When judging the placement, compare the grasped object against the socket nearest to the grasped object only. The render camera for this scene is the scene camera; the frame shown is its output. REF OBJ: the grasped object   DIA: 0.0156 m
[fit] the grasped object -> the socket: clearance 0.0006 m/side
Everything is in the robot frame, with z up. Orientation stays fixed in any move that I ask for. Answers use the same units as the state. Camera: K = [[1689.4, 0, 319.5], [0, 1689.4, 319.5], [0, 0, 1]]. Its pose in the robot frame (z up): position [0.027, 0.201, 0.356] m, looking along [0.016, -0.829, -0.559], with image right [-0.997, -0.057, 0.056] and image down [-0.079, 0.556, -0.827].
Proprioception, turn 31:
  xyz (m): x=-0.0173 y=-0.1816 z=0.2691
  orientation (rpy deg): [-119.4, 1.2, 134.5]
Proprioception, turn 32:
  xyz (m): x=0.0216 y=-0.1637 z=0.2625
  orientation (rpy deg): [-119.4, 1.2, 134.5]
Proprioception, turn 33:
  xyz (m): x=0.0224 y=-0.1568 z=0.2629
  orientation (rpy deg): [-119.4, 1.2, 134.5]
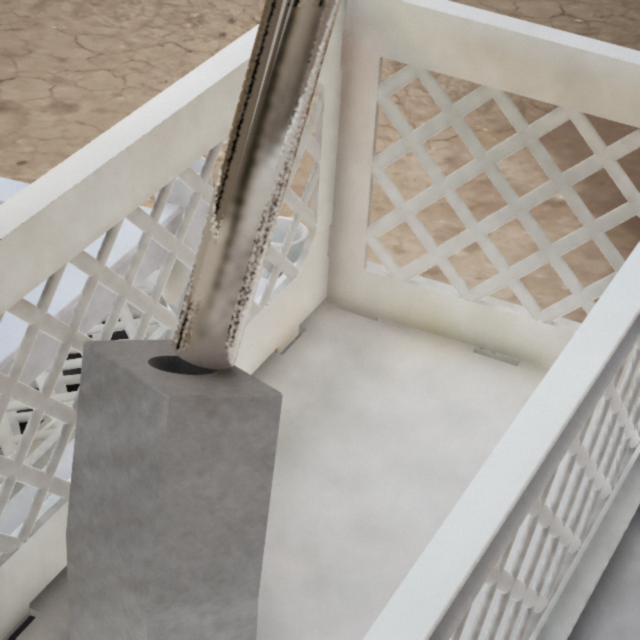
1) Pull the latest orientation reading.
[-119.4, 1.2, 134.5]
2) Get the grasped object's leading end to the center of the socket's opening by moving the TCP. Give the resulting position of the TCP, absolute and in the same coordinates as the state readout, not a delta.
x=0.0268 y=-0.1539 z=0.2611
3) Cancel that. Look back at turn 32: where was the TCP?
x=0.0216 y=-0.1637 z=0.2625
